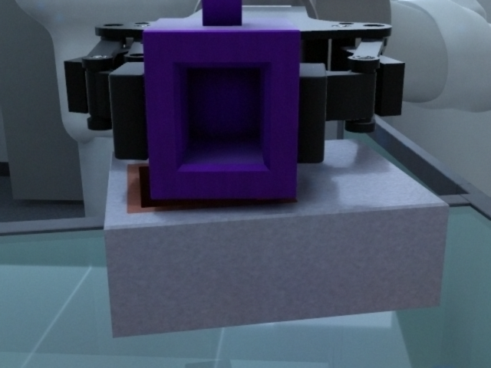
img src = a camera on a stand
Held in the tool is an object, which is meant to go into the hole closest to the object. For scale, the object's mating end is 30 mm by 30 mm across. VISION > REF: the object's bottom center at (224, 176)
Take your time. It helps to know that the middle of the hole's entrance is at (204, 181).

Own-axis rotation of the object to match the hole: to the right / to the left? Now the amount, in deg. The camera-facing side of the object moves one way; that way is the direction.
right, 9°
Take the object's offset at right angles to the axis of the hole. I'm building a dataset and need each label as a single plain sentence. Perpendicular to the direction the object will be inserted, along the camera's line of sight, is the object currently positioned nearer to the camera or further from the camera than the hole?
It is positioned nearer to the camera.
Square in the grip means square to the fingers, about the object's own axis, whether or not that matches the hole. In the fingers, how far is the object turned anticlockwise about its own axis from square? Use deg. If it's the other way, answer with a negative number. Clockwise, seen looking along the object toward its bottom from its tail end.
5
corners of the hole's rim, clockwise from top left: (138, 166), (256, 160), (282, 198), (141, 207)
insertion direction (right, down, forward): [0.01, 0.95, 0.32]
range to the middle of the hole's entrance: 15.4 cm
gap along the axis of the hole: 3 mm
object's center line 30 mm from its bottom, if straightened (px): (221, 42)
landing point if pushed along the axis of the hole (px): (224, 189)
